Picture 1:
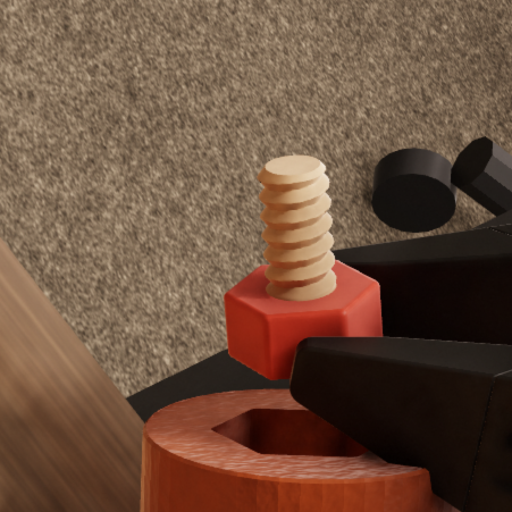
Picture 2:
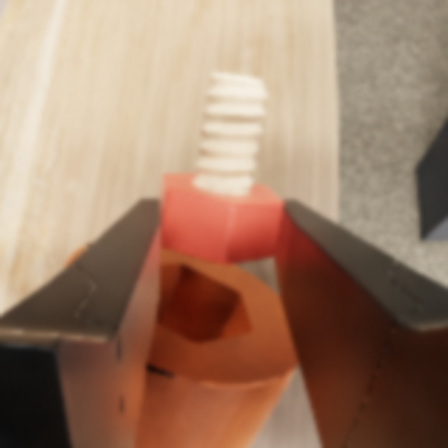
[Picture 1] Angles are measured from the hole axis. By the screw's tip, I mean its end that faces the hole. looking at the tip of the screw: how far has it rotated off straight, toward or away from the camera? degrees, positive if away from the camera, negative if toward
+9.0°

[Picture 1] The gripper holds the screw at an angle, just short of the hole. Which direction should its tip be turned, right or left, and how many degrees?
Left, 6.0 degrees
